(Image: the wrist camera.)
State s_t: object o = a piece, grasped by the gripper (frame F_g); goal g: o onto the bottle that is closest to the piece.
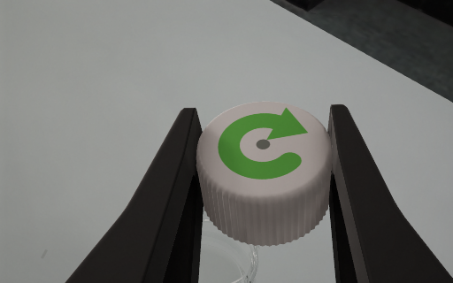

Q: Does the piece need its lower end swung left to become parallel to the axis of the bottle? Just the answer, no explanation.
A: yes
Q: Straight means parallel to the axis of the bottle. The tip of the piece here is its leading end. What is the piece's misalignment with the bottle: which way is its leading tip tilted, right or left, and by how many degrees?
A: Right, 13.0 degrees
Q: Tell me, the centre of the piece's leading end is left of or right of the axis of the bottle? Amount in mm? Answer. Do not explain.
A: right, 10.1 mm
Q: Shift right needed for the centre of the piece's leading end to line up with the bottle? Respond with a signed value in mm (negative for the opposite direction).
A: -10.1
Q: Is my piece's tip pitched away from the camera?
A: Yes.
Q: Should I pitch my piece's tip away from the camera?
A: No.
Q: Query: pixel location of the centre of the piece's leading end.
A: (265, 191)
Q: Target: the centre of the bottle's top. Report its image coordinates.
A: (210, 245)
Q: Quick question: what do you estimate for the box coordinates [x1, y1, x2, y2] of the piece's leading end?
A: [202, 145, 330, 246]
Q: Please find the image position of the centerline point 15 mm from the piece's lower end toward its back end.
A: (263, 150)
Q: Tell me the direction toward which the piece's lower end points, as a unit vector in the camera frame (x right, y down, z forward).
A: [0.08, 0.69, 0.72]
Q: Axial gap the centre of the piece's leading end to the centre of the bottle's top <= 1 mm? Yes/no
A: no
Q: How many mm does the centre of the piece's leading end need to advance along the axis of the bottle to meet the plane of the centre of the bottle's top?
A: 25.8 mm
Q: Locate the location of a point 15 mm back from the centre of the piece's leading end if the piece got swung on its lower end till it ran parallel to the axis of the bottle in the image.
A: (279, 149)
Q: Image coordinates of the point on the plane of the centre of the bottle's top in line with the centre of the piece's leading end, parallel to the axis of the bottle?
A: (246, 249)
